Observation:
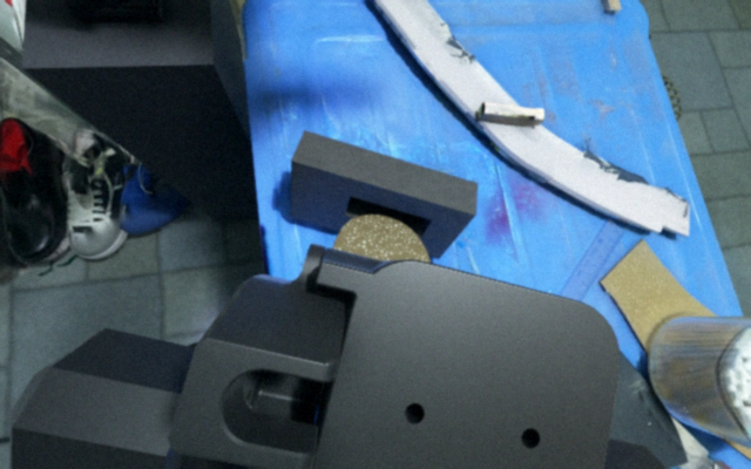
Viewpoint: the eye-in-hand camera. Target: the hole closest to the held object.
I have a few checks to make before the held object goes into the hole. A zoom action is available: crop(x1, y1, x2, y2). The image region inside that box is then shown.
crop(320, 160, 470, 310)
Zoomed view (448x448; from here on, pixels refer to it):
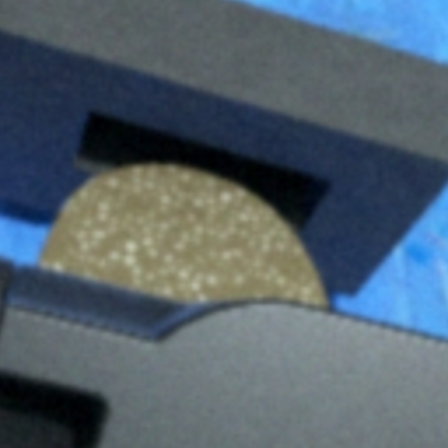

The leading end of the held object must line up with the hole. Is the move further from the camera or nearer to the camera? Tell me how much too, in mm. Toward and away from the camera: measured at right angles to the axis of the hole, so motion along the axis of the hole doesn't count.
2 mm nearer

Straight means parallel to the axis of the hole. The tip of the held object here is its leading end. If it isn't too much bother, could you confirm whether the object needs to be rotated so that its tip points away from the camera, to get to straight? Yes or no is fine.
No

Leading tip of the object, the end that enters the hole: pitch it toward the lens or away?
Toward the lens

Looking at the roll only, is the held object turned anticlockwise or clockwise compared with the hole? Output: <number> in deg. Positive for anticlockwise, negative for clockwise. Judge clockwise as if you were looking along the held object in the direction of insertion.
0

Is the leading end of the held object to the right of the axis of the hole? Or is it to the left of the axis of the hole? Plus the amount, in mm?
0 mm
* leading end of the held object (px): (194, 191)
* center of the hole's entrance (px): (198, 174)
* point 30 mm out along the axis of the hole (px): (175, 285)
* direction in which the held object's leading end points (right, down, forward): [0.17, -0.78, 0.60]
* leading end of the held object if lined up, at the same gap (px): (195, 188)
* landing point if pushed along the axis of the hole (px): (197, 178)
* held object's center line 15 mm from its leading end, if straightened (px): (183, 246)
